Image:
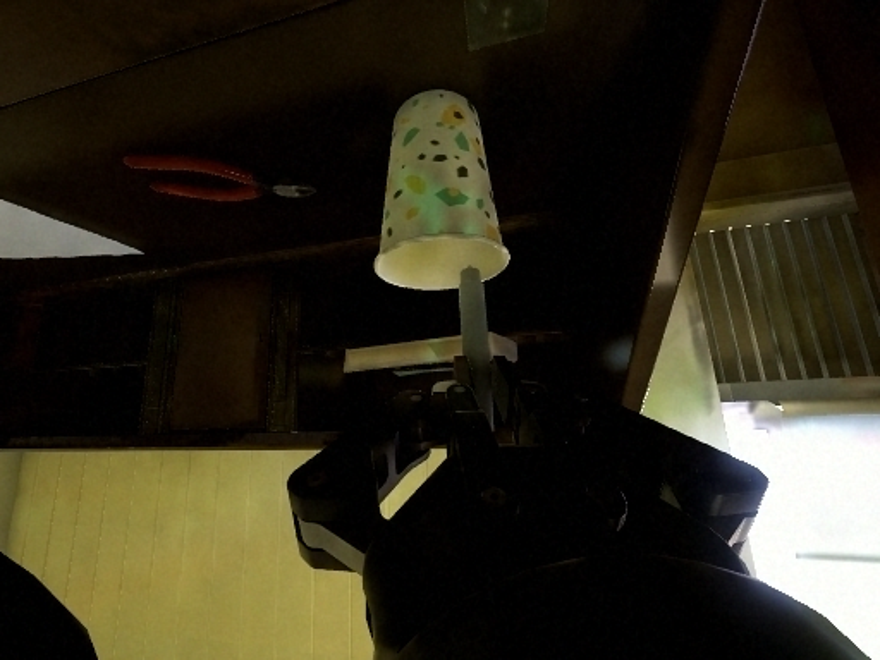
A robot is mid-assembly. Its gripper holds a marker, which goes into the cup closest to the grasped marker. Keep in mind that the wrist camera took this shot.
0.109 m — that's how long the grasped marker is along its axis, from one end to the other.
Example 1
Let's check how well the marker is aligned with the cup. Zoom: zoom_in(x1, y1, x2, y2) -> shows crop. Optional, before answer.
zoom_in(330, 180, 640, 490)
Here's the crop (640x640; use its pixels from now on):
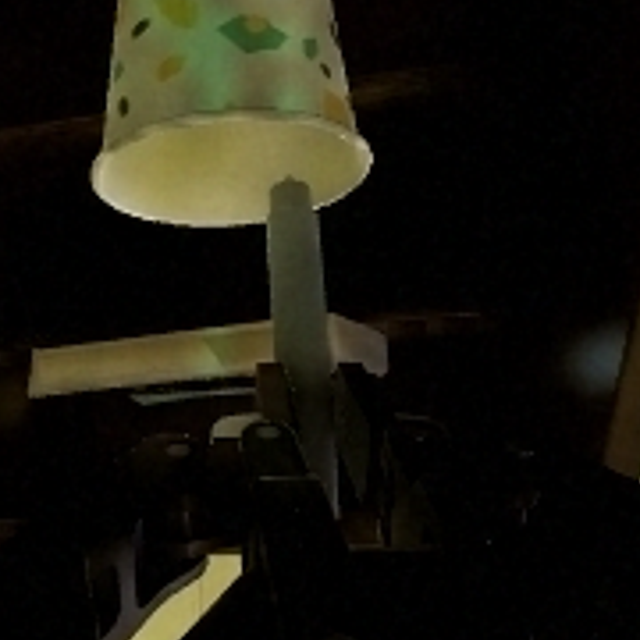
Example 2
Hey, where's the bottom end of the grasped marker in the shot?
(288, 176)
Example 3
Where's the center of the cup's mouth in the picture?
(231, 182)
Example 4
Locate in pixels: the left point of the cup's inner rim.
(104, 191)
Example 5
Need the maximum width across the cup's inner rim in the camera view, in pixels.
263
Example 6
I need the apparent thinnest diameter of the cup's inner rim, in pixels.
100
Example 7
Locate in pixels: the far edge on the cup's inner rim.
(239, 221)
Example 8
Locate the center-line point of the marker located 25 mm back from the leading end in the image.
(293, 244)
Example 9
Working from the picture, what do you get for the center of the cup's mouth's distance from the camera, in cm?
20.6 cm
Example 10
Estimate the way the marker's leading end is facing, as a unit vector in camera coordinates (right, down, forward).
[-0.02, -0.91, 0.41]
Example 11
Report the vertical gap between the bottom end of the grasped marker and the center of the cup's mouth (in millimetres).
0.1
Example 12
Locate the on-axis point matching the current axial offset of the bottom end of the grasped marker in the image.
(231, 182)
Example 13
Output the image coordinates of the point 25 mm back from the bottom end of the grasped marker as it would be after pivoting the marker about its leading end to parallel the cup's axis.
(293, 252)
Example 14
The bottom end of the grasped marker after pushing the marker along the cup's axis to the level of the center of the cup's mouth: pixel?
(288, 176)
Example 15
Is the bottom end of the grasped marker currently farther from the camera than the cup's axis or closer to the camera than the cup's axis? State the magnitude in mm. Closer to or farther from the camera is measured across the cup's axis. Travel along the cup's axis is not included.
Unclear from this view: somewhere between 5.0 mm closer and 9.0 mm farther. I'd look again from closer, or from another side.
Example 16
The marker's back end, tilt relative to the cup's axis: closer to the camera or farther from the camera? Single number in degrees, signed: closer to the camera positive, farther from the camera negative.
+15
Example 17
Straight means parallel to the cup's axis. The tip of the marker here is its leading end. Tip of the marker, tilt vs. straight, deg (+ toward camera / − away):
-15°
